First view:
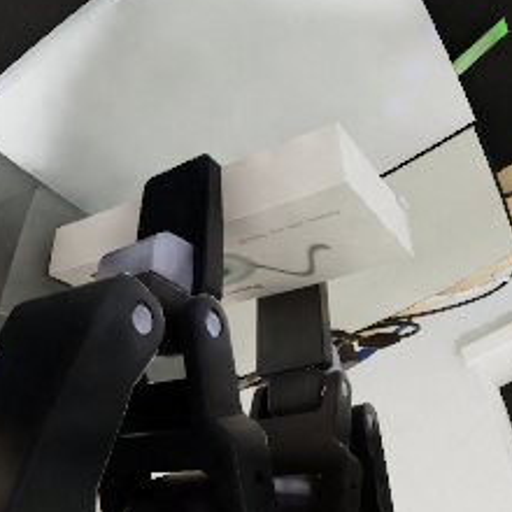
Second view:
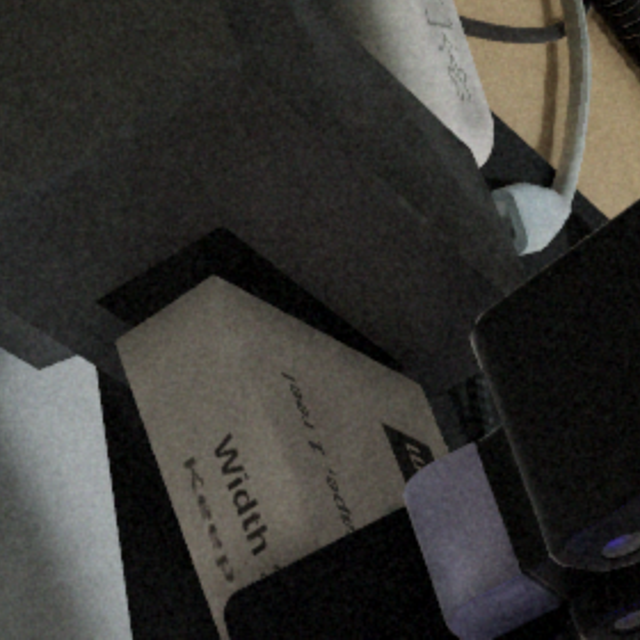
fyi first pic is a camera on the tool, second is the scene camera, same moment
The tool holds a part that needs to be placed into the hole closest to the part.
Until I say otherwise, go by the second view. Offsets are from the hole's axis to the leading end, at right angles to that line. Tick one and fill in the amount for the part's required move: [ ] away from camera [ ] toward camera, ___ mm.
Toward camera, 2.8 mm
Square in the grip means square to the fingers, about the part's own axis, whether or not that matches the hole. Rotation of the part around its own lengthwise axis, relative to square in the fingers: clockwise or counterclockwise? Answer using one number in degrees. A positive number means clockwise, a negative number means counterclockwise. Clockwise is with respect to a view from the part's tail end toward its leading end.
-6
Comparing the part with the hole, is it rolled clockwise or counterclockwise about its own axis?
Counterclockwise
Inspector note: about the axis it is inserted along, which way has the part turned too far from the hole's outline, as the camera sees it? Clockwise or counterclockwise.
counterclockwise
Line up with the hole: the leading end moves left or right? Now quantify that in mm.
0.6 mm left
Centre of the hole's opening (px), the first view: [108, 283]
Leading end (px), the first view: [108, 278]
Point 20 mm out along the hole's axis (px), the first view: [153, 273]
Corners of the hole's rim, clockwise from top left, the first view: [58, 223], [160, 290], [154, 335], [44, 274]
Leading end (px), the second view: [273, 362]
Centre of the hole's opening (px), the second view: [258, 336]
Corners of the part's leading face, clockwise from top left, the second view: [113, 340], [213, 272], [420, 382], [327, 442]
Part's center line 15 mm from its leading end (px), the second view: [311, 460]
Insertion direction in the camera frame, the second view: [-0.32, -0.78, 0.54]
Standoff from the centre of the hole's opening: 2.7 mm
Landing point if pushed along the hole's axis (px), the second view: [267, 345]
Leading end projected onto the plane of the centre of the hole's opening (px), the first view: [102, 279]
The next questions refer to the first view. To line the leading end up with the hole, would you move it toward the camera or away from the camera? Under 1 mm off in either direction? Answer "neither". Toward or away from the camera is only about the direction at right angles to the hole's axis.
Away
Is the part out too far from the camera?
No
